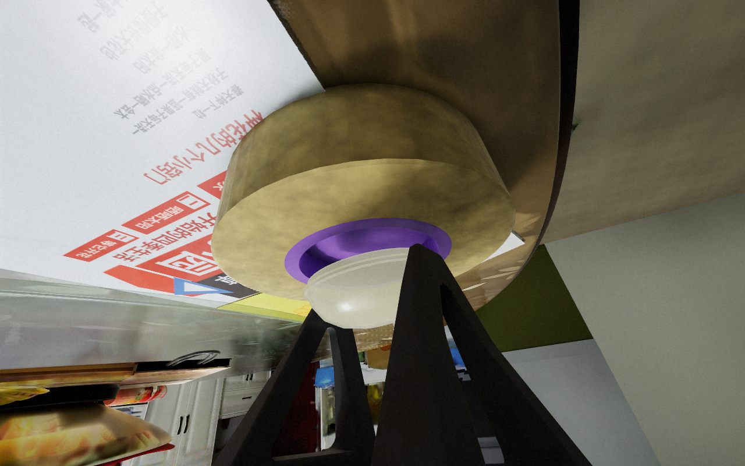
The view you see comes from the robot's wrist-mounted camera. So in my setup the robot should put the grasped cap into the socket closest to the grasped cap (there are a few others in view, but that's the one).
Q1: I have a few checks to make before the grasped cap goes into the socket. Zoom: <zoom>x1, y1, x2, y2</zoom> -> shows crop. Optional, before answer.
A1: <zoom>180, 90, 480, 390</zoom>
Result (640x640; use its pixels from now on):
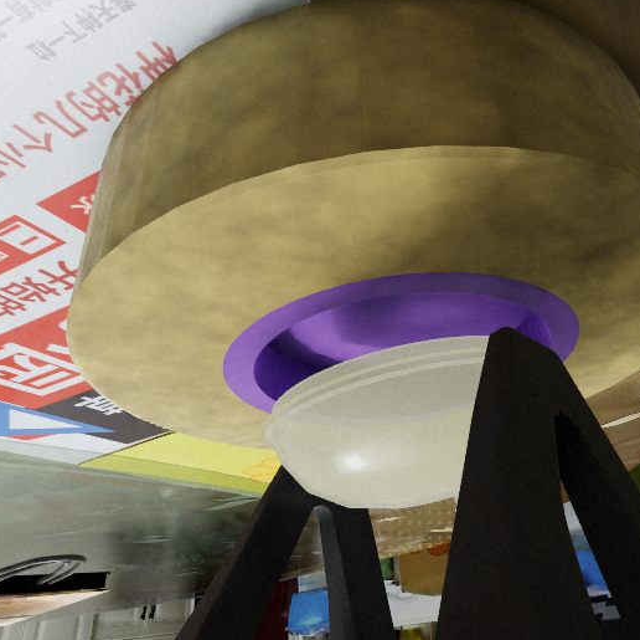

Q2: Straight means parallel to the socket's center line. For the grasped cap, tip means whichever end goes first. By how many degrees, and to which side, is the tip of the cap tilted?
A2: 5° to the left

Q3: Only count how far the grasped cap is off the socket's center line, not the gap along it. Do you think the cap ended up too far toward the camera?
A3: Yes
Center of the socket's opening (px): (405, 369)
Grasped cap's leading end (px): (408, 393)
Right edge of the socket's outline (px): (548, 350)
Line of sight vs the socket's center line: 67°
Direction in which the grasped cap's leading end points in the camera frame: [-0.21, -0.88, 0.43]
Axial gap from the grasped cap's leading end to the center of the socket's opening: 7.4 mm
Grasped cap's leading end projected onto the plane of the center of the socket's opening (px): (404, 360)
